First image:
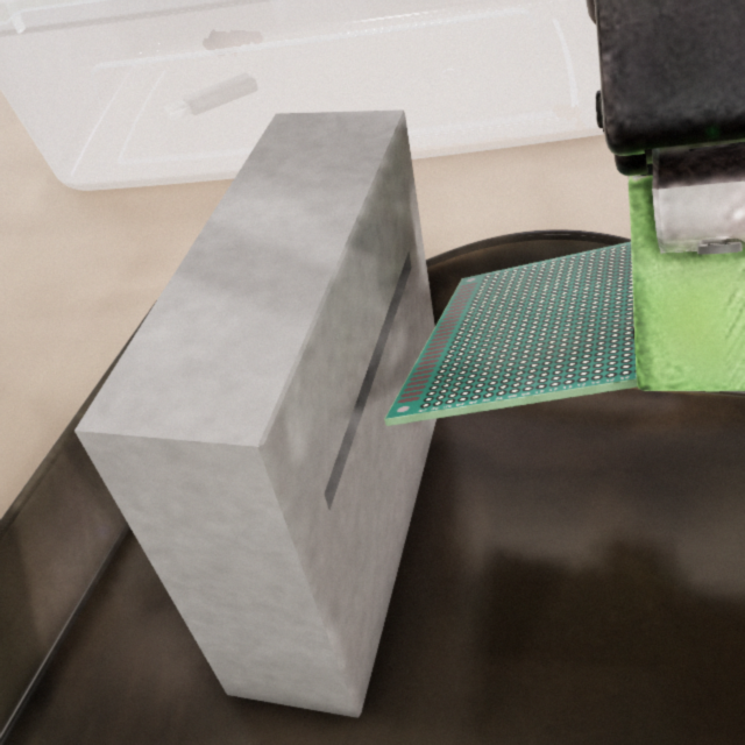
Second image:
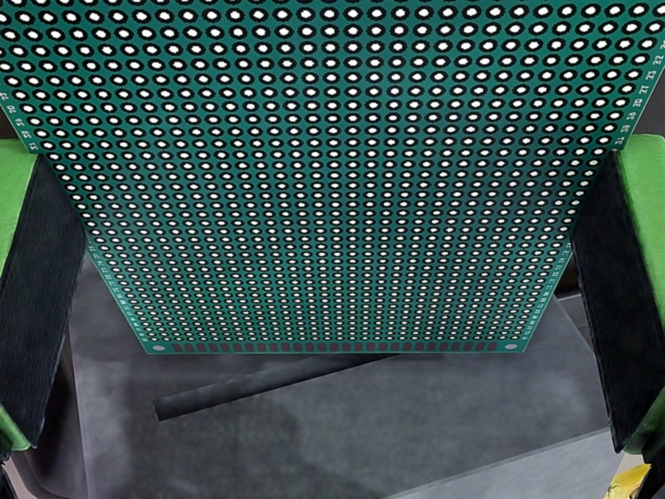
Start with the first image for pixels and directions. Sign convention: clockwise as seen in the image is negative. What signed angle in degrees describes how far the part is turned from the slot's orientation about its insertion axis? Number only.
-18

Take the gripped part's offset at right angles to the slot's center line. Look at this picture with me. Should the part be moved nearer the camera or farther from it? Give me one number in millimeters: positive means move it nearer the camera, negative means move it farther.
-3.4 mm

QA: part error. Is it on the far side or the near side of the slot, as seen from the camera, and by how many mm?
Near side, 3.4 mm

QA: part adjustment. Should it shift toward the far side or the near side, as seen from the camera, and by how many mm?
Far side, 3.4 mm

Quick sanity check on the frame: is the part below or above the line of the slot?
Above

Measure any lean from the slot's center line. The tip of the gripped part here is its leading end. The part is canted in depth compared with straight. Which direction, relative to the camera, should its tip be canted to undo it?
Toward the camera

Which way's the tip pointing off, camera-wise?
Away from the camera.

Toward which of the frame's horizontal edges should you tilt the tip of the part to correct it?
Toward the top edge

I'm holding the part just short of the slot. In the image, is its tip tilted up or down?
Down

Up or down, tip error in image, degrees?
Down 13°
